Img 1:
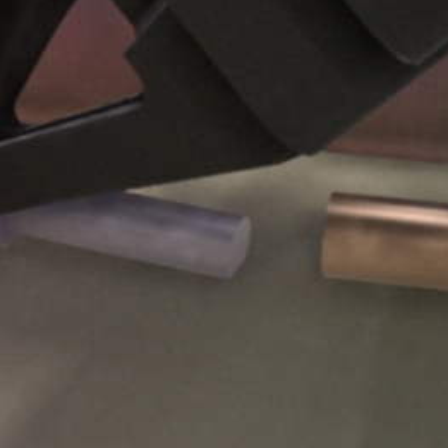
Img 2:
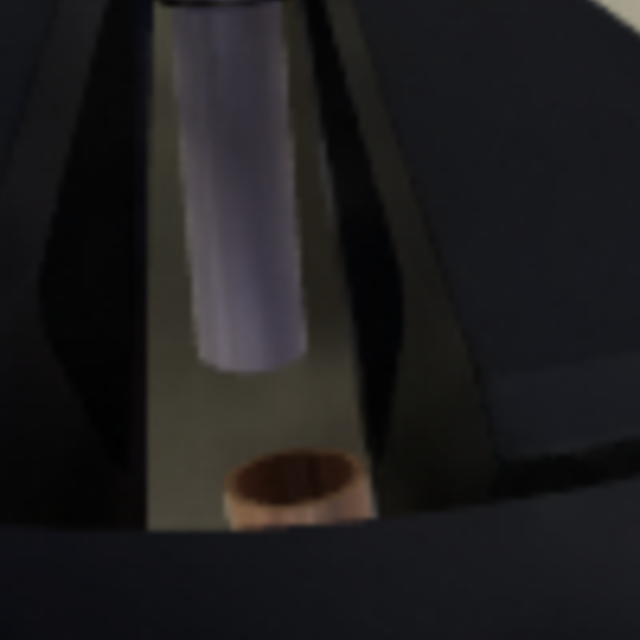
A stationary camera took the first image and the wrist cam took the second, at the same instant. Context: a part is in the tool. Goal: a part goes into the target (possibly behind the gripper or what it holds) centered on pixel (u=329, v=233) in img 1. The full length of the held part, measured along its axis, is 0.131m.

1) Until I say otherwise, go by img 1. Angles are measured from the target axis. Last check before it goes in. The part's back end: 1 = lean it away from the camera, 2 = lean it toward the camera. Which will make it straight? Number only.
2
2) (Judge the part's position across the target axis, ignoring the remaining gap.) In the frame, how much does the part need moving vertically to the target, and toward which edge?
3.6 mm, toward the top edge
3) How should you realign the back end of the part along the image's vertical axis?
Tilt it down
